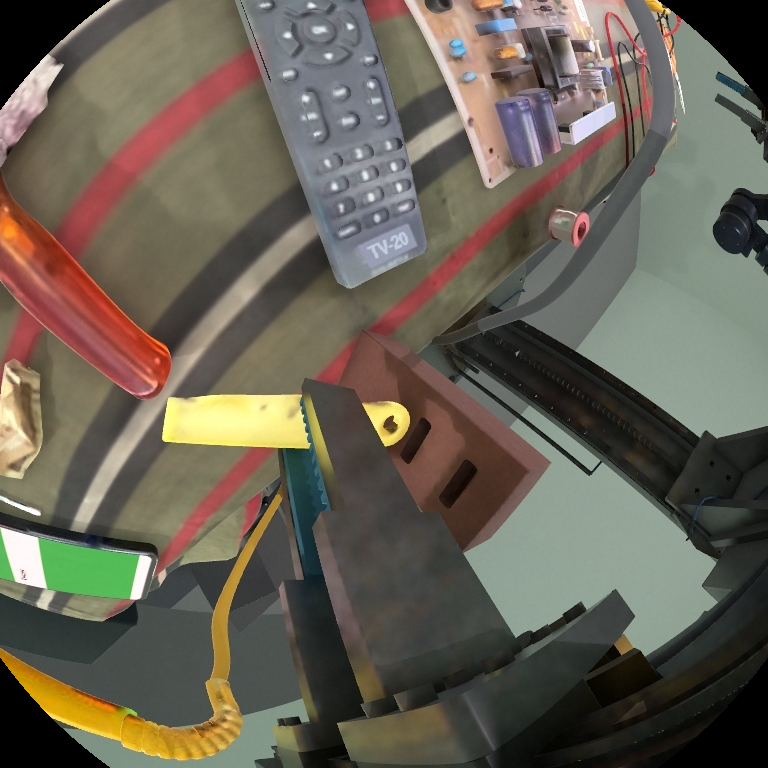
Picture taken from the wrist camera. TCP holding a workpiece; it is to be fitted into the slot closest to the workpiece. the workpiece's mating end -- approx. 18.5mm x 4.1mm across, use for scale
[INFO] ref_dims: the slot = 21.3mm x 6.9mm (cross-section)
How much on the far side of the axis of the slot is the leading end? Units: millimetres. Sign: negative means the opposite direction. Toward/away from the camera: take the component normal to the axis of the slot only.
0

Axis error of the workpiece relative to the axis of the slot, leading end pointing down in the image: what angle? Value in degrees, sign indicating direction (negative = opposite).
-1

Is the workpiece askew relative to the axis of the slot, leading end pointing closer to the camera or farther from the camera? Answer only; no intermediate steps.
Closer

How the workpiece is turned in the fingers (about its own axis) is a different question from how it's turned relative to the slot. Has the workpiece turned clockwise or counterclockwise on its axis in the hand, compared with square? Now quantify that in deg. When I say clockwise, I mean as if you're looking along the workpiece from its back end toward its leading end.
Counterclockwise, 13°

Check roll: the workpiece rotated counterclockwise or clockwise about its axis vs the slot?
Counterclockwise

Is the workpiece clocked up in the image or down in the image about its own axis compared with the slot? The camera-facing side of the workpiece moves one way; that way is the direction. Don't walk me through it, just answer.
Up
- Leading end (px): [406, 425]
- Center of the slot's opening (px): [415, 441]
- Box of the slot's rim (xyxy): [400, 417, 431, 463]
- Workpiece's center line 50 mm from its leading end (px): [288, 423]
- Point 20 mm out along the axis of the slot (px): [379, 442]
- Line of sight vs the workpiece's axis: 47°
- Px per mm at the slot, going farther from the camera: 1.8
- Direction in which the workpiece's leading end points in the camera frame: [0.78, 0.08, 0.62]
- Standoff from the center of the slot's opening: 5 mm
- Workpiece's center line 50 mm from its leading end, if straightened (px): [294, 421]
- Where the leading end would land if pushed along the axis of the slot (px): [414, 425]
